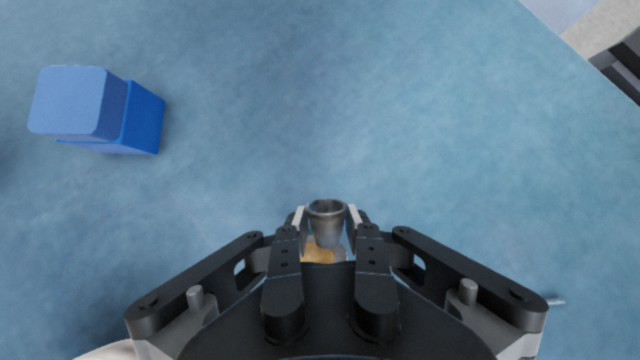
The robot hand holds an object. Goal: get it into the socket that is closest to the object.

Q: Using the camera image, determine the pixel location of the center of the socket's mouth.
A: (313, 255)
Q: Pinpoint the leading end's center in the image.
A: (327, 242)
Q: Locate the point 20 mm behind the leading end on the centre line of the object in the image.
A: (326, 219)
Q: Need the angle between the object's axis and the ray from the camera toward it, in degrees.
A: 56.8
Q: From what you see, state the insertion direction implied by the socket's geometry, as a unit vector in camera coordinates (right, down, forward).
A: [0.06, 0.92, 0.39]
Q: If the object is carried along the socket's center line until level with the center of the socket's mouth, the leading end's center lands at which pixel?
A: (327, 244)
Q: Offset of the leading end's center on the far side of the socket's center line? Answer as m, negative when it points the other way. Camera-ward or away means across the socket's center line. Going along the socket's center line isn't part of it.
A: 0.0104
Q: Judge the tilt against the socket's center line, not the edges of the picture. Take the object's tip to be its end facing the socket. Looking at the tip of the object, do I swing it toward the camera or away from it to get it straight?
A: Away
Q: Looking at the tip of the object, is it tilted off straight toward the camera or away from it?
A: Toward
